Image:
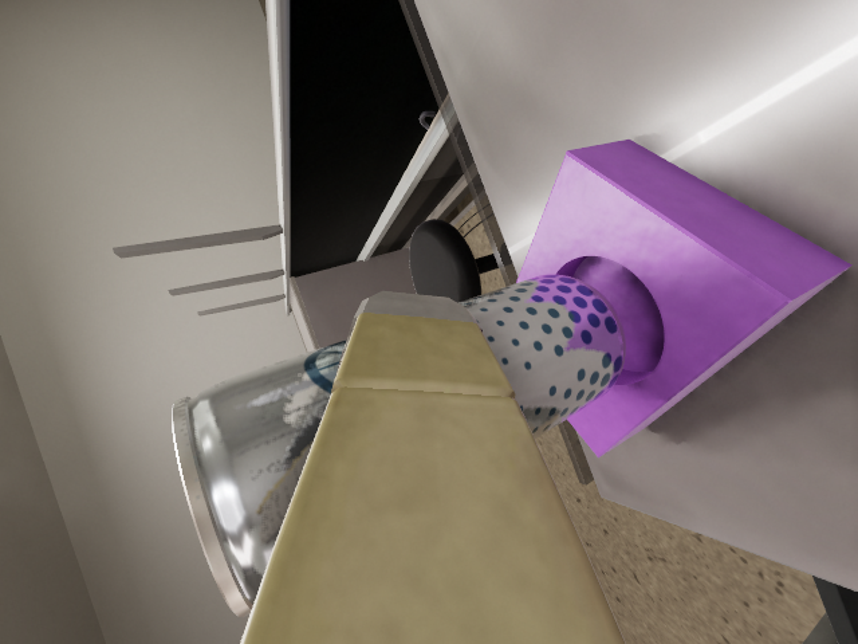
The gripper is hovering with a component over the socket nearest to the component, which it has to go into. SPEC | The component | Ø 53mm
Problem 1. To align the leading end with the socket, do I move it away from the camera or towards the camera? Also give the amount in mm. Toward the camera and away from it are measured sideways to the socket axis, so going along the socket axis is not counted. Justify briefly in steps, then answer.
Leading end at x=572, y=332, socket at x=596, y=321
Gap along the axis ≈ 11.0 mm
Pushed straight in, it lands at x=591, y=324
Its miss has a component of 5.7 px away from the camera
Scale that way ≈ 1.81 px/mm
Offset = 5.7 / 1.81 = 3.1 mm
Answer: towards, 3.1 mm

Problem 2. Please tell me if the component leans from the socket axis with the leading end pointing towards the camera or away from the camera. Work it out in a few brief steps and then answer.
If it were straight, the component would be seen about 49° from end-on
It's seen about 42° from end-on
Its tail end leans 49 - 42 = 7° towards the camera, so its leading end points away from the camera
Answer: away

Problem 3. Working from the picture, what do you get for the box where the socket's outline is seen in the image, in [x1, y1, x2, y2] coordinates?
[547, 256, 663, 385]

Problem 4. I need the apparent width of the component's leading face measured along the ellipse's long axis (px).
116 px

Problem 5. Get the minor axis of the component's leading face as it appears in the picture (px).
88 px

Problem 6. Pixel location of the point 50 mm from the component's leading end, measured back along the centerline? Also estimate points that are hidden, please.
x=479, y=375

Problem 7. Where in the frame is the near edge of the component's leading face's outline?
x=618, y=311

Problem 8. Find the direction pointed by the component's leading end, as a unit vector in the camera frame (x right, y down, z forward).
[0.83, -0.29, 0.48]

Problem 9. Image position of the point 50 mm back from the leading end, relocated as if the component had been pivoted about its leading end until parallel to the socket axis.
x=472, y=377

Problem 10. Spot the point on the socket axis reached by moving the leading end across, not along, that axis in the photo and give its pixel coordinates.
x=577, y=330
